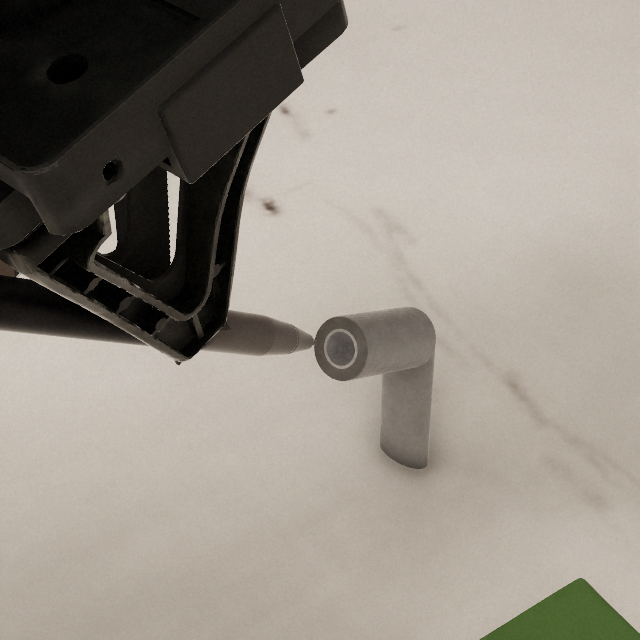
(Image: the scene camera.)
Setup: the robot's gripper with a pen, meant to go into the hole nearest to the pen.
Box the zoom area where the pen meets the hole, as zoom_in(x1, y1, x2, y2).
zoom_in(230, 260, 420, 450)
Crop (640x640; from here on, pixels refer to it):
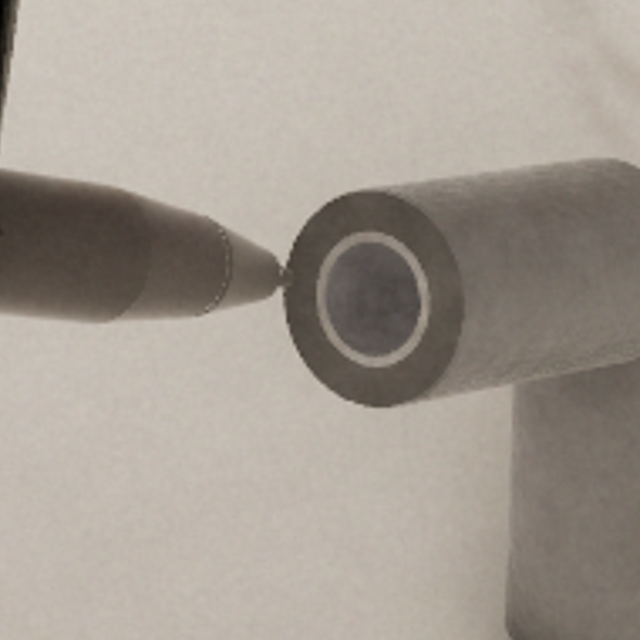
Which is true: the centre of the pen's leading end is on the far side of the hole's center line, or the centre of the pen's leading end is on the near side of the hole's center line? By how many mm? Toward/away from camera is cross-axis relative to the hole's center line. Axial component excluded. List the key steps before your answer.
Leading end at (289, 278), hole at (372, 299)
Gap along the axis ≈ 11.8 mm
Pushed straight in, it lands at (385, 263)
Its miss has a component of 18.5 px to the near side
Scale that way ≈ 11.77 px/mm
Offset = 18.5 / 11.77 = 1.6 mm
Final answer: near side, 1.6 mm
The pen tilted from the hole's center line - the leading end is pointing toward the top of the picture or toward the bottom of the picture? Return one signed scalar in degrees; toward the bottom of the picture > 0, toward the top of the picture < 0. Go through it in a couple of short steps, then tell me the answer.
Leading end at (289, 278)
30 mm back along its center line: (19, 244)
If it were straight, that would be at (20, 321)
The difference has a component of 76.2 px toward the top of the picture
At about 15.76 px/mm, that's 76.2 / 15.76 = 4.8 mm
Its rear end leans asin(4.8 / 30) = 9° that way, so its leading end points toward the bottom of the picture
Final answer: 9
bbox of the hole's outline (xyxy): [325, 242, 420, 356]
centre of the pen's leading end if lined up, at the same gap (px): (276, 315)
